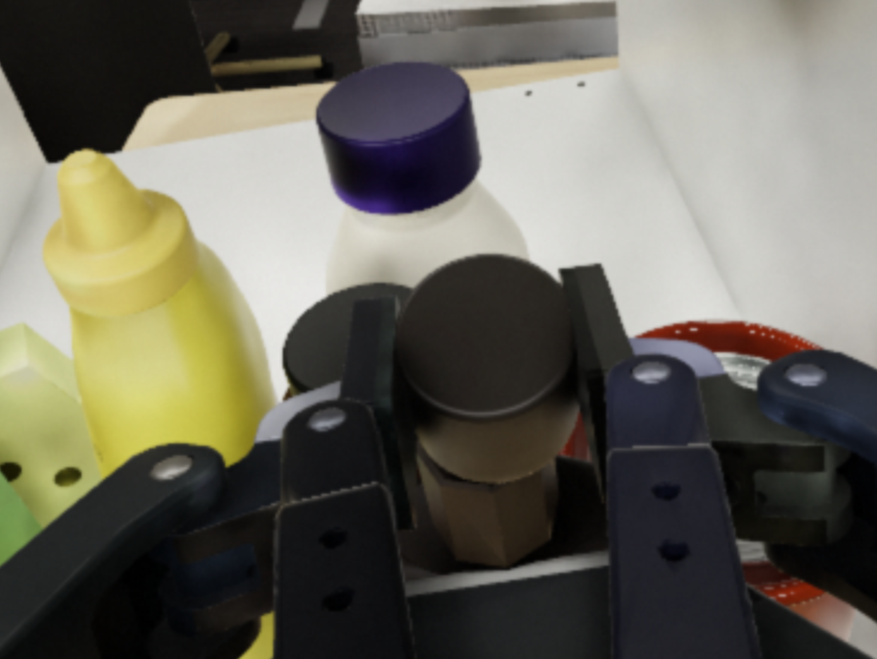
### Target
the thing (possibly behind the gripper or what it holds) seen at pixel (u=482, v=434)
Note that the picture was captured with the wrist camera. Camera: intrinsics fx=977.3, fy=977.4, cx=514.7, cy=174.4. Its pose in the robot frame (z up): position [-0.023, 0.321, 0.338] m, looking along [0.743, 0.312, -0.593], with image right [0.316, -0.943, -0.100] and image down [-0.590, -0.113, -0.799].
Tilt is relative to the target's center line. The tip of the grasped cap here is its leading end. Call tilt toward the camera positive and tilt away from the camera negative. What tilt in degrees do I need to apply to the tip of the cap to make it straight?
+16°
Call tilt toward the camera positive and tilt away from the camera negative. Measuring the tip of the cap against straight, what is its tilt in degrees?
-16°
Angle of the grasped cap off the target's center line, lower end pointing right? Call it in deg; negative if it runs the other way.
0
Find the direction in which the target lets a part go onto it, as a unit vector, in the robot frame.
[0.00, 0.00, -1.00]
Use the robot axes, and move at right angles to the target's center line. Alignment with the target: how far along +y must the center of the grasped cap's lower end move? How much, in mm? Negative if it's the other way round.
+3.1
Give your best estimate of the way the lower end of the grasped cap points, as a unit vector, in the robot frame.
[0.24, 0.13, -0.96]
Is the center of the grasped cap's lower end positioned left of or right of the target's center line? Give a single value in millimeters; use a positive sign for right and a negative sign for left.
+3.4
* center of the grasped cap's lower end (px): [495, 399]
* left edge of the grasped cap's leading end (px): [410, 416]
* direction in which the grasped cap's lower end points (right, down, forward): [0.05, 0.61, 0.79]
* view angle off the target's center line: 39°
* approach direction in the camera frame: [0.10, 0.80, 0.59]
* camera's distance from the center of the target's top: 18.6 cm
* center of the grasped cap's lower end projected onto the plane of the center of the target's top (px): [501, 432]
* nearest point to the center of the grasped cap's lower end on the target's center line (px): [476, 402]
